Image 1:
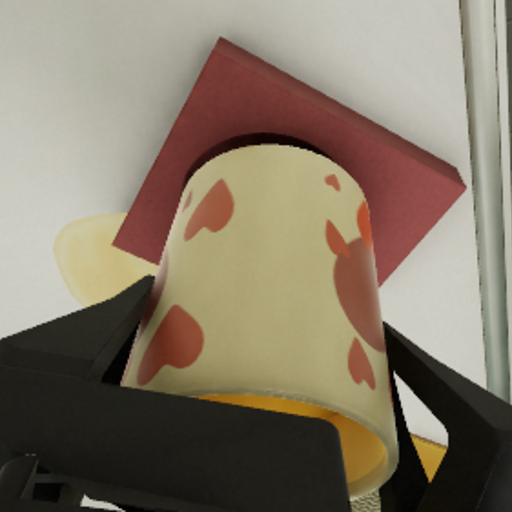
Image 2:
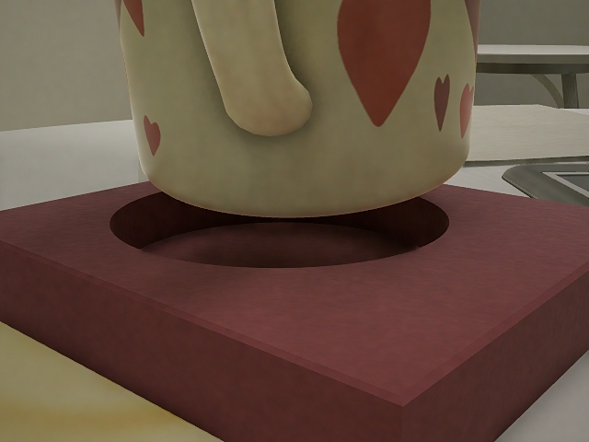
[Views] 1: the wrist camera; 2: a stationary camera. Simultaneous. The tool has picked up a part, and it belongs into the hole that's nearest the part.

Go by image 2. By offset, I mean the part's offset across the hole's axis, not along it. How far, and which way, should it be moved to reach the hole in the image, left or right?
6.0 mm left
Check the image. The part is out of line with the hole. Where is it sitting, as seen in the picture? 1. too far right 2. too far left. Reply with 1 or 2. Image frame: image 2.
1
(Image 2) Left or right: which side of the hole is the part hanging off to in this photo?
right
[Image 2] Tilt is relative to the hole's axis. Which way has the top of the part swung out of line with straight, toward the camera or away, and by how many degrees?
Toward the camera, 10°
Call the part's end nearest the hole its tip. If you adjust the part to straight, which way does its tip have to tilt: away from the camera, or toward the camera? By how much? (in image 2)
Toward the camera, 10 degrees
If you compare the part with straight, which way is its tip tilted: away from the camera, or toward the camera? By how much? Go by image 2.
Away from the camera, 10 degrees
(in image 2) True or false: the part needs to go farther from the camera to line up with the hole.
False
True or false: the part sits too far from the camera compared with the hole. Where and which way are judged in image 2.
True
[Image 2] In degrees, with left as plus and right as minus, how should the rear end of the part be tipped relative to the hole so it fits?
-3°
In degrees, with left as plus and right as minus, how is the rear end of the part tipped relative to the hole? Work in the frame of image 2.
+3°
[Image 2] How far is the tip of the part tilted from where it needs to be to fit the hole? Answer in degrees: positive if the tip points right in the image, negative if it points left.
+3°
